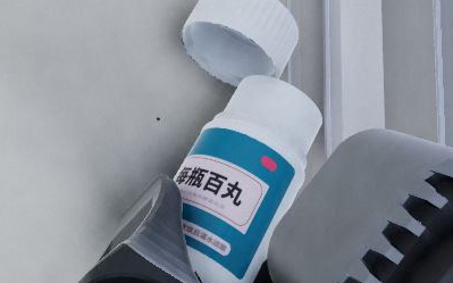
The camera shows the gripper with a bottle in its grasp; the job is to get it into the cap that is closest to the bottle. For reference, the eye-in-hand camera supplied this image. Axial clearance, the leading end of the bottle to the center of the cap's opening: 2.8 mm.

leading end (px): [280, 105]
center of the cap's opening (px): [228, 57]
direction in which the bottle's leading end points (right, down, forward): [0.45, -0.78, 0.44]
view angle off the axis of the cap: 61°
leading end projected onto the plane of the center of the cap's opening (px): [283, 98]
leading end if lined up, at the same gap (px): [225, 63]

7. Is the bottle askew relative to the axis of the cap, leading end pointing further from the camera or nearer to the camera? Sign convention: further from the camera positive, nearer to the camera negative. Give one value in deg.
1

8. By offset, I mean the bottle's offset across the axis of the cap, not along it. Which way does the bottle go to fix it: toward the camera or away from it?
Toward the camera, 7.9 mm.

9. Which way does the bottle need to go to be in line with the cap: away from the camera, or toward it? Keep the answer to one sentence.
It needs to go toward the camera.

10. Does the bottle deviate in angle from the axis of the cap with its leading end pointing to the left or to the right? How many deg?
right, 2°

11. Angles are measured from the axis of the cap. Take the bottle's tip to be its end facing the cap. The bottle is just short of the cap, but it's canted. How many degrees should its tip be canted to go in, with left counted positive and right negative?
+2°
